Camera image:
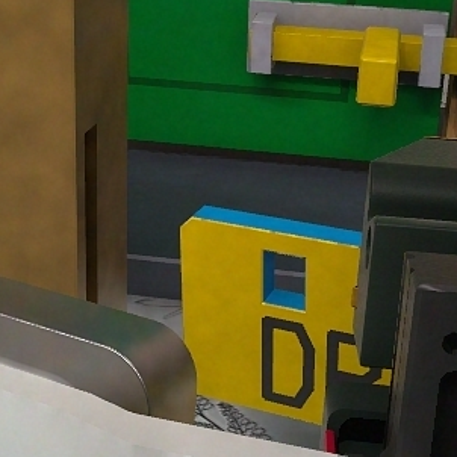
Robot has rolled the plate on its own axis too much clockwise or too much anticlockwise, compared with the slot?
anticlockwise
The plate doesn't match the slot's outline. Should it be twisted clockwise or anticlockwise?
clockwise
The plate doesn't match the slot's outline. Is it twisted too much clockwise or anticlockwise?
anticlockwise
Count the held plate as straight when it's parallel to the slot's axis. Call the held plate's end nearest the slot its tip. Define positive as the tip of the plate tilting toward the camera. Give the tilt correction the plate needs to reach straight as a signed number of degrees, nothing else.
11
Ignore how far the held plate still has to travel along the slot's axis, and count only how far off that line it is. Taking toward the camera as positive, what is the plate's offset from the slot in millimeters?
-3.2 mm
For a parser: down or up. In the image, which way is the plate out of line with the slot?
down
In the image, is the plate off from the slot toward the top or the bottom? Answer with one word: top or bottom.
bottom
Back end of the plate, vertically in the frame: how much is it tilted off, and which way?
4°, down
